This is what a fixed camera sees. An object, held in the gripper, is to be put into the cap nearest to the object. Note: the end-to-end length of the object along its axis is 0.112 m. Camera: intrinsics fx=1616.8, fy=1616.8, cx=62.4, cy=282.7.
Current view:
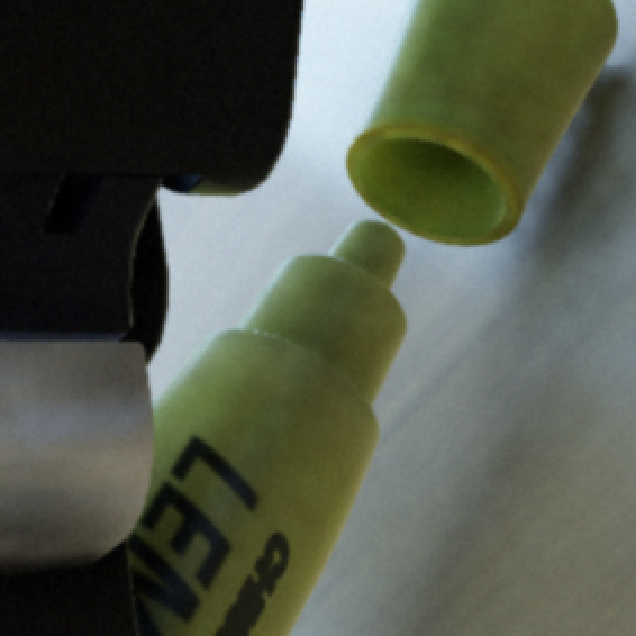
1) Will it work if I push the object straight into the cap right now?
No. Tilt the object's tail end 4 deg right and 3 deg away from the camera, pivoting on its leading end. Shift the object 2 mm right. Then push it straight in.
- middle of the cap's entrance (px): (431, 189)
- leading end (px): (387, 223)
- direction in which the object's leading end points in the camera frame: [0.51, -0.73, 0.46]
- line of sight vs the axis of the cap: 55 deg
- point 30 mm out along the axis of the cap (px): (293, 479)
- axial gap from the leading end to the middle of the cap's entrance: 5 mm
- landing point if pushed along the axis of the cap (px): (410, 175)
